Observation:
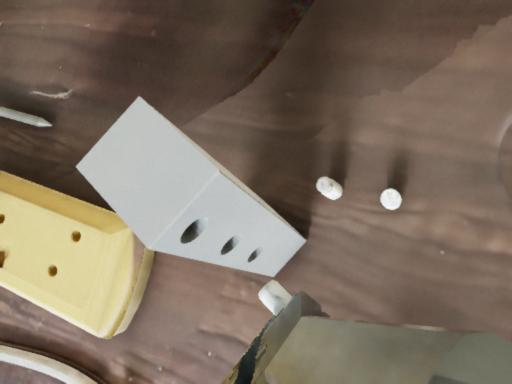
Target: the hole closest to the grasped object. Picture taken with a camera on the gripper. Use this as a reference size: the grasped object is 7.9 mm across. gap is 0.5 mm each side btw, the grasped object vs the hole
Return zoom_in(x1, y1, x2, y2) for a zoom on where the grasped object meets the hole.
zoom_in(170, 200, 310, 340)
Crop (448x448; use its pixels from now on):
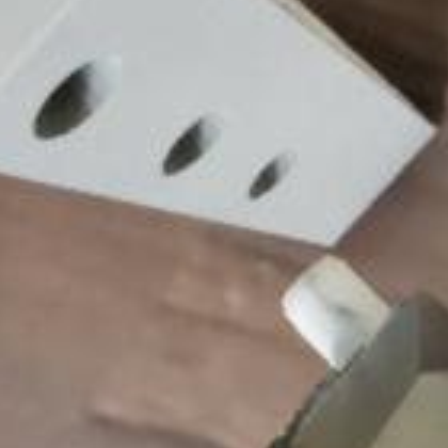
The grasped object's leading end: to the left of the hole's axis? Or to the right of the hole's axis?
left
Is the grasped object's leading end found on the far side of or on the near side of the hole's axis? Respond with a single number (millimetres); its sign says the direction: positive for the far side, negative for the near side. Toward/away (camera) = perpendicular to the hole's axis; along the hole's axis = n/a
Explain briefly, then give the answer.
Leading end at [308, 282], hole at [195, 142]
Gap along the axis ≈ 19.7 mm
Pushed straight in, it lands at [159, 130]
Its miss has a component of 33.9 px to the near side
Scale that way ≈ 3.5 px/mm
Offset = 33.9 / 3.5 = 9.7 mm
=> -9.7
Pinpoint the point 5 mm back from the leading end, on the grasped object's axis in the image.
[348, 323]
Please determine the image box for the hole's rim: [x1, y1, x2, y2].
[161, 108, 229, 175]
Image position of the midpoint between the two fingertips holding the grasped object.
[398, 351]
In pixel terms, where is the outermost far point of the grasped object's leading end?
[315, 289]
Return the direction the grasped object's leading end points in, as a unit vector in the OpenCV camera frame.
[-0.66, -0.62, 0.43]
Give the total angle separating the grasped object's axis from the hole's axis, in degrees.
4
